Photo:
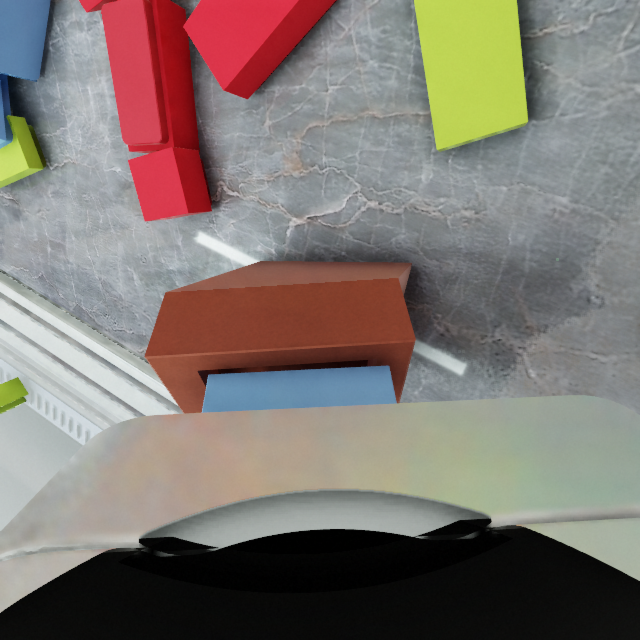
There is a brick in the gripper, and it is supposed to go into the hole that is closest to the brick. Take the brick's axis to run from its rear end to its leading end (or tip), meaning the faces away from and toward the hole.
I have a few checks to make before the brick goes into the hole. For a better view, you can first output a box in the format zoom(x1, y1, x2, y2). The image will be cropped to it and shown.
zoom(110, 210, 480, 580)
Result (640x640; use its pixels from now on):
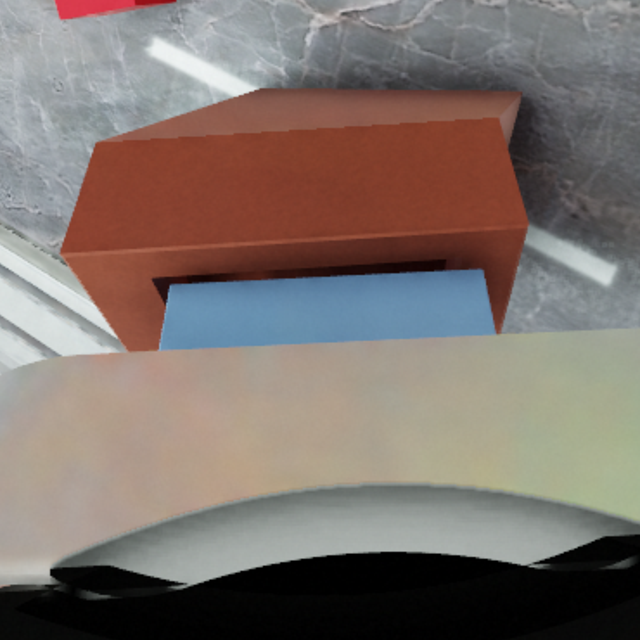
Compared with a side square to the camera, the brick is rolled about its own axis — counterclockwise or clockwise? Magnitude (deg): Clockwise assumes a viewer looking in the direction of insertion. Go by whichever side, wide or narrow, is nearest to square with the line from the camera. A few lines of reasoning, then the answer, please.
Across its leading end, its midline runs from [186, 321] to [473, 307]
Square to the camera, that would run from [185, 318] to [472, 309]
So it's rolled about 2° counterclockwise
Answer: Counterclockwise, 2°
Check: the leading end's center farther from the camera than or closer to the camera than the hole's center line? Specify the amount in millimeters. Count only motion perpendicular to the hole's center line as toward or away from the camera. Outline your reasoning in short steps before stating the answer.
Leading end at [331, 314], hole at [314, 308]
Gap along the axis ≈ 2.7 mm
Pushed straight in, it lands at [330, 303]
Its miss has a component of 4.5 px closer to the camera
Scale that way ≈ 2.32 px/mm
Offset = 4.5 / 2.32 = 1.9 mm
Answer: Closer, 1.9 mm
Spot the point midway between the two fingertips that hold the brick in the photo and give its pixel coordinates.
[330, 339]
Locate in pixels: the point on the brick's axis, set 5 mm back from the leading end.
[331, 334]
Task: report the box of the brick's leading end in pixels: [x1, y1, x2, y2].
[169, 268, 483, 353]
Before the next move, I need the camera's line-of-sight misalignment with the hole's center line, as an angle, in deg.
59°
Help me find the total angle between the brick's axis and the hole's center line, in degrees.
1°
